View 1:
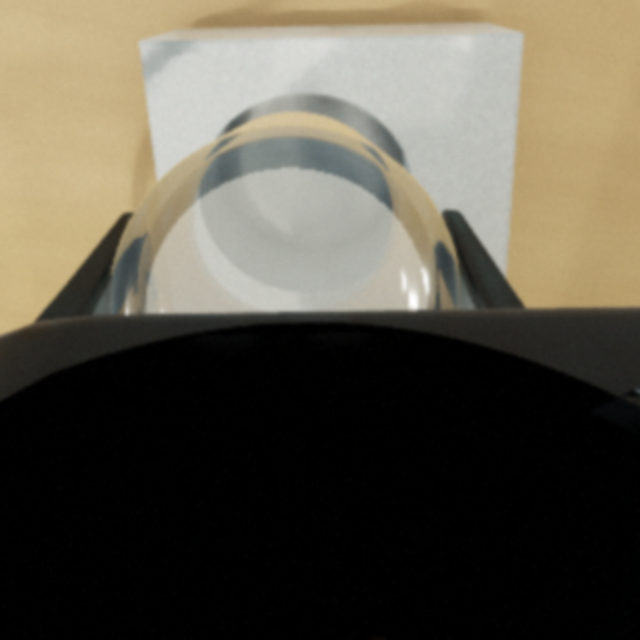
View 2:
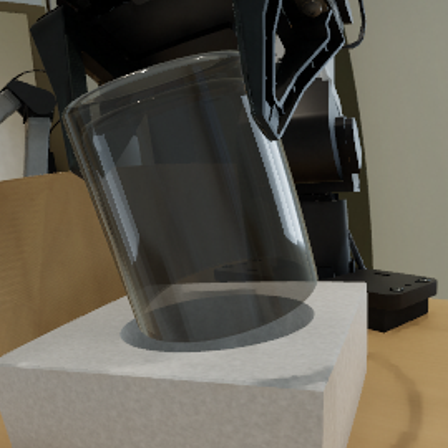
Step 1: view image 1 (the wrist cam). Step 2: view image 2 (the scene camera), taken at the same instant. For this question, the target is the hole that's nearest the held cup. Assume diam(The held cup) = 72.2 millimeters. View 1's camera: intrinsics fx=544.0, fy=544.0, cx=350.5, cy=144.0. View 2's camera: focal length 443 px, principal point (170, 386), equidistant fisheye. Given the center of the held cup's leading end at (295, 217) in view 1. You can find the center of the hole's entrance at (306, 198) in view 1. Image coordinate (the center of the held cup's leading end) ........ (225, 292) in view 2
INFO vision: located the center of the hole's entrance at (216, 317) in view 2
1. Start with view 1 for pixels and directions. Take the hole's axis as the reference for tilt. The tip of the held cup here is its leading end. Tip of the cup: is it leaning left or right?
Left.
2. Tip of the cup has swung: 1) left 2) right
1
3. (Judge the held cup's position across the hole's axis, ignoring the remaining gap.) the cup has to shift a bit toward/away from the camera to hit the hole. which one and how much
toward, 3.7 mm
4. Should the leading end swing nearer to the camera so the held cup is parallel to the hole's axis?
yes
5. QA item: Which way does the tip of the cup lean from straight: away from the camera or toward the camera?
The tip leans 14° away from the camera.
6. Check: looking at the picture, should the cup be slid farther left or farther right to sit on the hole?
Farther right
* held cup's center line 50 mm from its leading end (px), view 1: (292, 256)
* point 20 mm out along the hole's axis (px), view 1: (303, 222)
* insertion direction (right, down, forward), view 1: [-0.02, -0.29, 0.96]
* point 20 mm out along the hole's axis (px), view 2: (210, 267)
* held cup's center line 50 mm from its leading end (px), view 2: (186, 169)
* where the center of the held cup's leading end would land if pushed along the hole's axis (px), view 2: (228, 315)
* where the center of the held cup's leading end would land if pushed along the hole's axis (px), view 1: (297, 206)
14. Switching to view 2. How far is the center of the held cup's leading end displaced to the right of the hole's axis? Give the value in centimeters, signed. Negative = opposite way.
+0.46
